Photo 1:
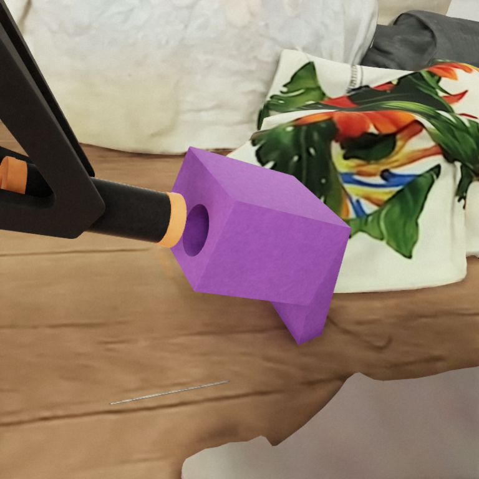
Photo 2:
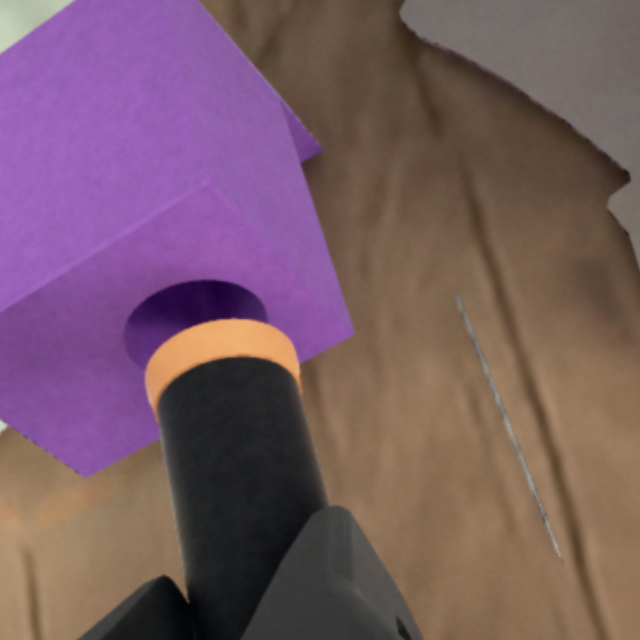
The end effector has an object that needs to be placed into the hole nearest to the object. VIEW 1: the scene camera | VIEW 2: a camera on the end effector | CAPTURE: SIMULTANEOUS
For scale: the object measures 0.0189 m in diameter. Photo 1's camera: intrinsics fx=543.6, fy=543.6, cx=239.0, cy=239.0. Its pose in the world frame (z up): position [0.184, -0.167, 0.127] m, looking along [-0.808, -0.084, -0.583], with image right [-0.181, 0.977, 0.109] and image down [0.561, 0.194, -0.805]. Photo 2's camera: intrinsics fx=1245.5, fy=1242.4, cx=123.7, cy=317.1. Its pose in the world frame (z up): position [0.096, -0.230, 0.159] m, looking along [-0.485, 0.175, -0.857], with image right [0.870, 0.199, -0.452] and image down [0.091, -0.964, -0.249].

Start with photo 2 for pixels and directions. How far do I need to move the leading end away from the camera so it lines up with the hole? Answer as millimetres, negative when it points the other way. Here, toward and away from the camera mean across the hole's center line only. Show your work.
Photo 2: leading end at (220, 367), hole at (195, 331)
Photo 1: leading end at (174, 220), hole at (195, 230)
Let g be the gap along the axis, d the offset away from photo 2's camera, and s the offset to the right in photo 2
s ≈ 2.1 mm
In photo 2 it looks 5.0 mm out along the axis: 0.75 g + 0.66 d - 0.01 s = 5.0
In photo 1 it looks -1.9 mm across the axis (down is positive): 0.63 d + 0.78 s = -1.9
Solving: g = 11.6 mm, d = -5.6 mm
Answer: +5.6

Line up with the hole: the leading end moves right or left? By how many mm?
Left, 2.1 mm

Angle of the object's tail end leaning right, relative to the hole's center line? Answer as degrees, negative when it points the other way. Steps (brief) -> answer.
Leading end at (220, 367)
30 mm back along its center line: (266, 577)
If it were straight, that would be at (265, 576)
The difference has a component of 0.9 px right
At about 9.26 px/mm, that's 0.9 / 9.26 = 0.1 mm
Its tail end leans asin(0.1 / 30) = 0° that way
Answer: 0

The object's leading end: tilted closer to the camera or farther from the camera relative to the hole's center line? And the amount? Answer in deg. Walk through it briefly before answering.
If it were straight, the object would be seen about 50° from end-on
It's seen about 51° from end-on
Its tail end leans 51 - 50 = 1° farther from the camera, so its leading end points closer to the camera
Answer: Closer, 1°
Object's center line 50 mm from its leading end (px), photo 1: (24, 192)
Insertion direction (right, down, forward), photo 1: [0.83, 0.16, 0.53]
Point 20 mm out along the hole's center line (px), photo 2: (219, 450)
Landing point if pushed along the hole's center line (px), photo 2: (205, 300)
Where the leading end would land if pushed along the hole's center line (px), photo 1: (203, 226)
